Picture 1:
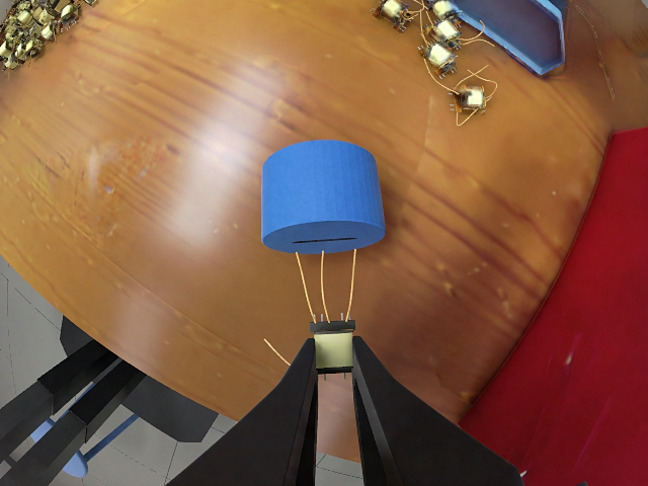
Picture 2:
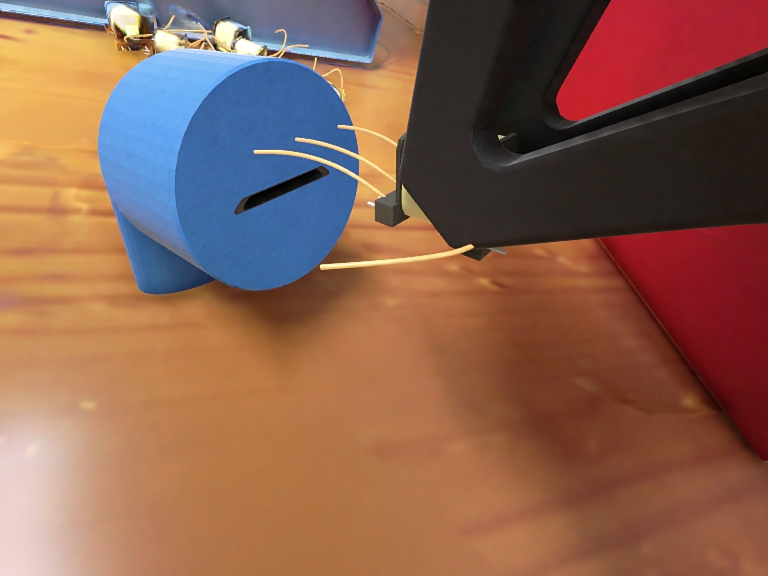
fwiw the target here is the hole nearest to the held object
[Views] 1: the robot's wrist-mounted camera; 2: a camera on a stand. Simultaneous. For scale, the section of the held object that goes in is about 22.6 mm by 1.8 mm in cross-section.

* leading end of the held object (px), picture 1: (325, 250)
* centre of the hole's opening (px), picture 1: (324, 240)
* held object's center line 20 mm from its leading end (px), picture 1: (328, 304)
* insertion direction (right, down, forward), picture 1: [-0.06, -0.97, 0.25]
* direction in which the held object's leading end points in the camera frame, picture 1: [-0.05, -0.97, 0.24]
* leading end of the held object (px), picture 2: (300, 137)
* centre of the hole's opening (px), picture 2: (285, 187)
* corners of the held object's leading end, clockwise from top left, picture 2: (255, 148), (337, 124), (337, 128), (256, 153)
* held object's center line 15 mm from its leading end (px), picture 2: (354, 152)
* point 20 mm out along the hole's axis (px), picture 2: (349, 210)
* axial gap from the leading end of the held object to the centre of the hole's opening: 7.1 mm
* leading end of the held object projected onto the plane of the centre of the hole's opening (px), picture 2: (277, 131)
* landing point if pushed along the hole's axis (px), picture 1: (324, 232)

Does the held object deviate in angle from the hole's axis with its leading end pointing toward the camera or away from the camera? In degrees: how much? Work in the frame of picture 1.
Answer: 1° toward

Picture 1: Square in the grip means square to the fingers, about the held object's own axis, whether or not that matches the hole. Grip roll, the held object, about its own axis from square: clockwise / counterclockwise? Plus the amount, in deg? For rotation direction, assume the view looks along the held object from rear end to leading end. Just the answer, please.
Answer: 1° clockwise

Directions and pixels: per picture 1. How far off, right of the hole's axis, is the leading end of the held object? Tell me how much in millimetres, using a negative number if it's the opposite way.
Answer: 0.5

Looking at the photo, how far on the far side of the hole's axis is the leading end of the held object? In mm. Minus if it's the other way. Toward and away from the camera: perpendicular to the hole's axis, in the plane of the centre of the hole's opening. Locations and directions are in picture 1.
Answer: -12.2

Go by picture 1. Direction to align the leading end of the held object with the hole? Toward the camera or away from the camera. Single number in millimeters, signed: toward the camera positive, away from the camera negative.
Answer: -12.2
